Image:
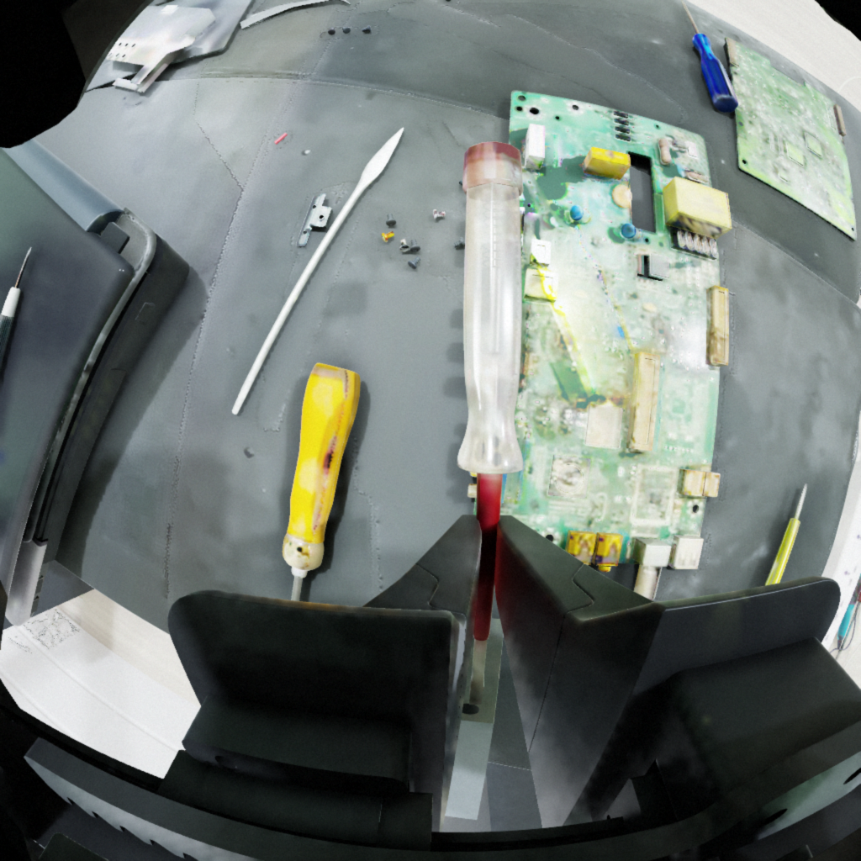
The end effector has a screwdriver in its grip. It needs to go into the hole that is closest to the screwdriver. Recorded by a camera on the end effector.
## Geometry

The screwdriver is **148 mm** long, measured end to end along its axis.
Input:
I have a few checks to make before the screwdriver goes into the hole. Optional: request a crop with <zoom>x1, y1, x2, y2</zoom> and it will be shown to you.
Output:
<zoom>390, 590, 530, 730</zoom>
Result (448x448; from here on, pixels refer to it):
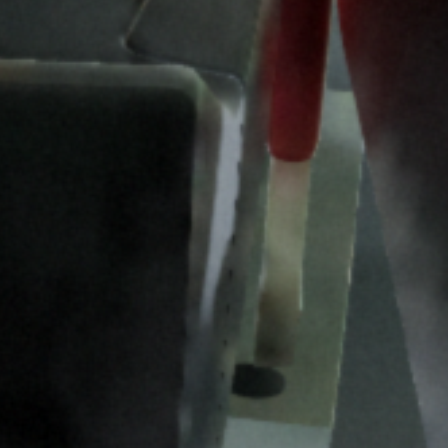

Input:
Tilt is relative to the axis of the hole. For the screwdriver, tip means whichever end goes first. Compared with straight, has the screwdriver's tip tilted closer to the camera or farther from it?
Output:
Farther from the camera.

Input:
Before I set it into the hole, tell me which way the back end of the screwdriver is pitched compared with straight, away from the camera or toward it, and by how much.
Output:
Toward the camera by 2.6°

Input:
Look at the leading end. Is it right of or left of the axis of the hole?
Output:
right

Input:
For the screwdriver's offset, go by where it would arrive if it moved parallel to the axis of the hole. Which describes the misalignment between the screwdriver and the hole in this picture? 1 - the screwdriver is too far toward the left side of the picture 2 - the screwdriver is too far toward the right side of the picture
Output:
2
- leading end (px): (273, 365)
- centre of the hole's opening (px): (251, 380)
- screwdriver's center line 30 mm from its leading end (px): (298, 69)
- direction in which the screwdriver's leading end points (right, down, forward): [-0.03, 1.00, 0.05]
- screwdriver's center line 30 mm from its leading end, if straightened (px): (306, 63)
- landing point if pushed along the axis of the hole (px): (271, 381)
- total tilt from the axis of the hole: 2.9 degrees
